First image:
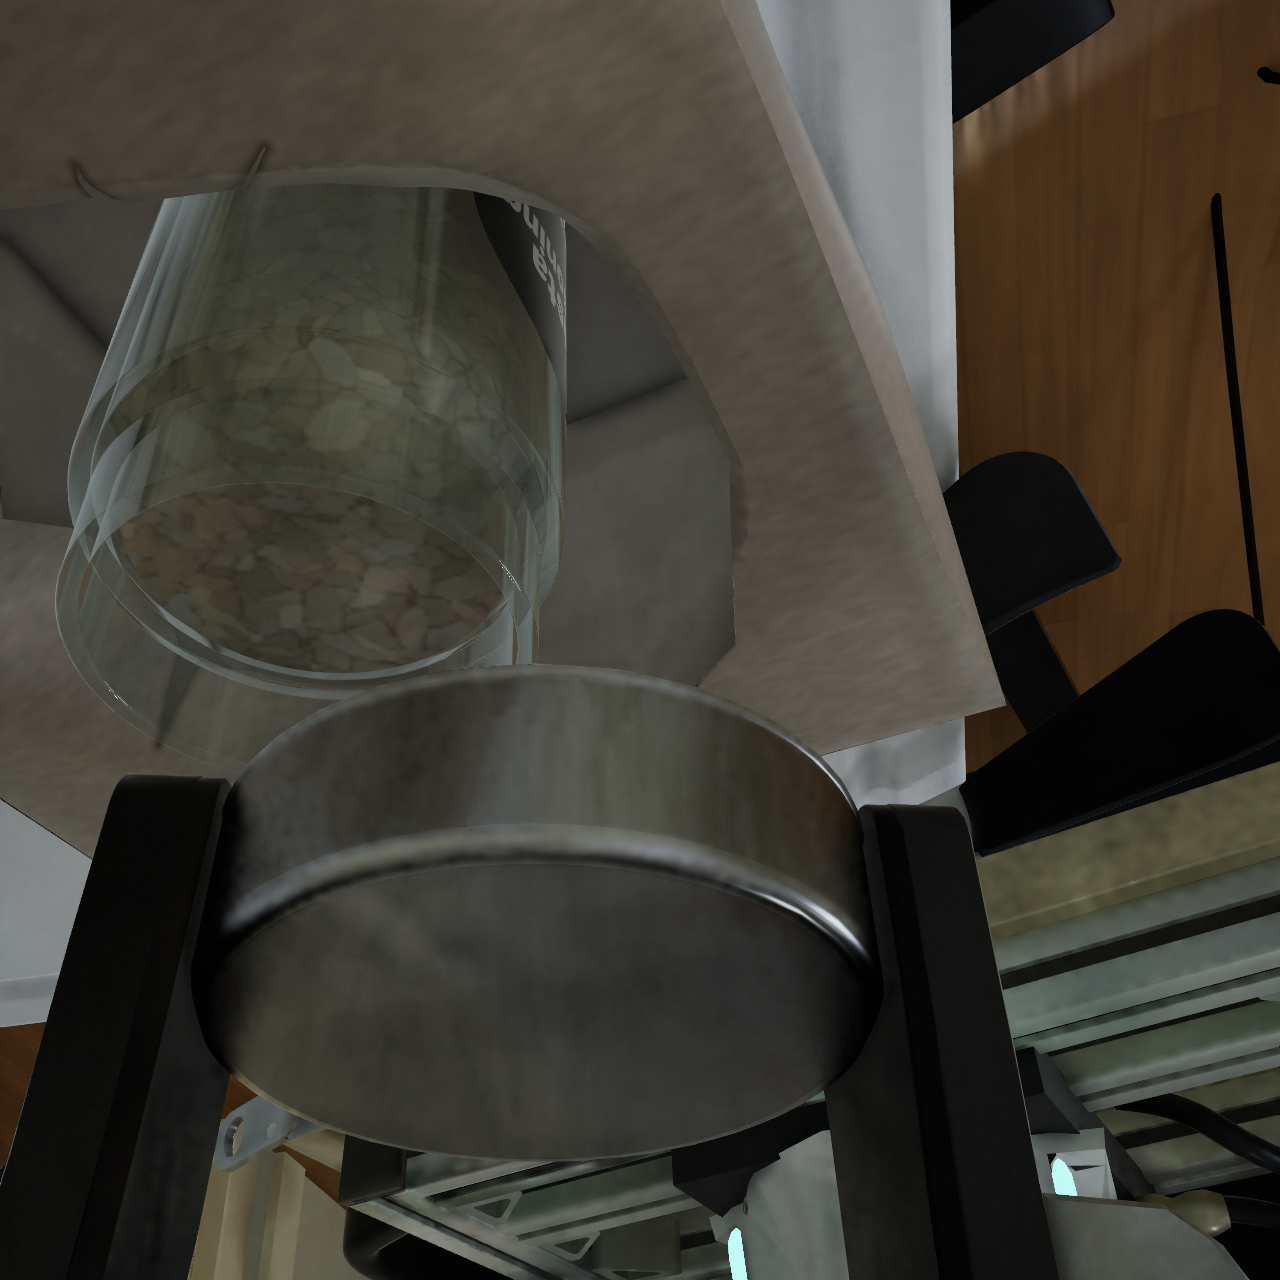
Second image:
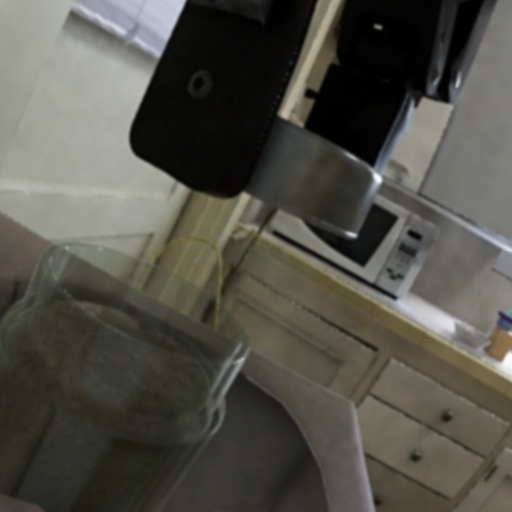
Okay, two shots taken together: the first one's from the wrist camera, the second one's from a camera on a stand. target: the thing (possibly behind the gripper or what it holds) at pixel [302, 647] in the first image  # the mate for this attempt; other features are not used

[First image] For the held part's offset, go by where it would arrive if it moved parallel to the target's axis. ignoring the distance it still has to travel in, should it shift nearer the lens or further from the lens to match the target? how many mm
further from the lens, 5.3 mm

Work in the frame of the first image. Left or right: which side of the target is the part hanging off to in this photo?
right

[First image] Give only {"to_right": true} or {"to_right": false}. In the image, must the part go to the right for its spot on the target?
{"to_right": false}
